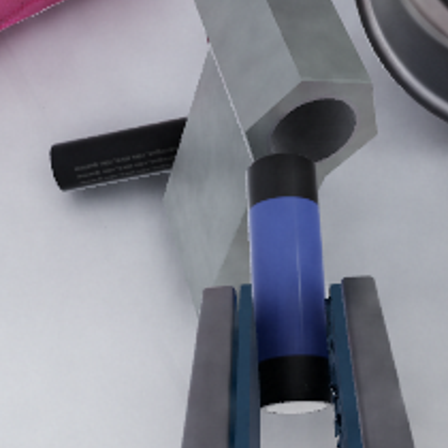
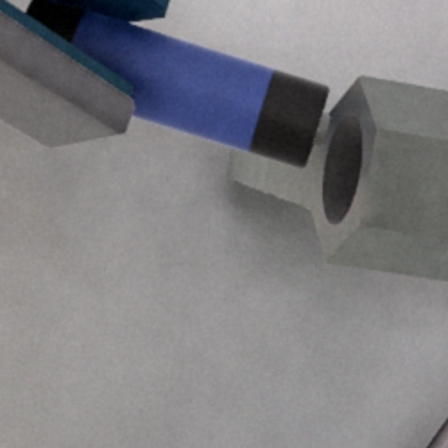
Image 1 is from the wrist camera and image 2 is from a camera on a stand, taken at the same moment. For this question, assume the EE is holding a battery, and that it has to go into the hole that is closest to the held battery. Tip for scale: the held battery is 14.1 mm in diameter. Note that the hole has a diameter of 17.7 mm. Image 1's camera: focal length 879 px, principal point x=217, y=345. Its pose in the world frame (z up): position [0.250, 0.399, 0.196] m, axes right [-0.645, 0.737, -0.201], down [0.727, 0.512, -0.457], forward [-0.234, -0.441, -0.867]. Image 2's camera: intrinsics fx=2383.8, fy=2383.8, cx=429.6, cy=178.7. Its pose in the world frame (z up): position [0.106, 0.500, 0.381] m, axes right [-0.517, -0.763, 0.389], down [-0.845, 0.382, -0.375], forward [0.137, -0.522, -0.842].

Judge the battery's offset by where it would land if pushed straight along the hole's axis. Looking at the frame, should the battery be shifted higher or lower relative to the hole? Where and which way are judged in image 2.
Lower
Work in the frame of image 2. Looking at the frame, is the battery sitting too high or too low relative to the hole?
Too high
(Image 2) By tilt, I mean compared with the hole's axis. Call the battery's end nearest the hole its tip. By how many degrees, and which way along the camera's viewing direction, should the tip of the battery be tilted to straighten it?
18° away from the camera
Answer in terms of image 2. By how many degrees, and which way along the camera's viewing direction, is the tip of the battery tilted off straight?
18° toward the camera
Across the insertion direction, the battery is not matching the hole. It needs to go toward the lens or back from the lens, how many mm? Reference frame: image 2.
Toward the lens, 6.5 mm.
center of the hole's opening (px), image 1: x=313, y=133
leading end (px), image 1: x=280, y=162
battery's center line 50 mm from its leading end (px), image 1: x=295, y=406
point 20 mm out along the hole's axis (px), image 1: x=346, y=208
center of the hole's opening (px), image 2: x=342, y=169
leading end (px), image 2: x=326, y=130
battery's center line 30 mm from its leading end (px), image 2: x=146, y=75
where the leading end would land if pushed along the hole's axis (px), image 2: x=335, y=132
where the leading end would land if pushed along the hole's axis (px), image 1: x=278, y=157
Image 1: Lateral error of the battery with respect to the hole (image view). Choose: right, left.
Left
